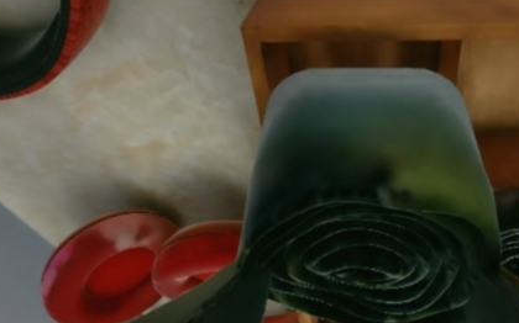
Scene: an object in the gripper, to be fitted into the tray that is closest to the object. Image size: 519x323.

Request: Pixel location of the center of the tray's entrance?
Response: (362,123)
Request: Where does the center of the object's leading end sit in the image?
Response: (365,144)
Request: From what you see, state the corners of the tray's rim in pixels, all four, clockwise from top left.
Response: (259,42), (462,39), (443,187), (286,186)
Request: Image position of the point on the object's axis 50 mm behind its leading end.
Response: (363,249)
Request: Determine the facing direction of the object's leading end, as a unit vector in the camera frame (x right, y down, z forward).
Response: [0.03, -0.67, 0.74]
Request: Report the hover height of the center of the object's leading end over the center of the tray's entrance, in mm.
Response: 16.4 mm
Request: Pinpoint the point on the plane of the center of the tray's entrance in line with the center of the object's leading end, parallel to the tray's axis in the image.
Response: (365,121)
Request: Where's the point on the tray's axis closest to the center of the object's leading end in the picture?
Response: (361,145)
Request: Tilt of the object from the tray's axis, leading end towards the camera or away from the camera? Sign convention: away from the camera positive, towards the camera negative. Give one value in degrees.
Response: -5
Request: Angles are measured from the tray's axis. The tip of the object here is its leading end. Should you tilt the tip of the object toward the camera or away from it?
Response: away
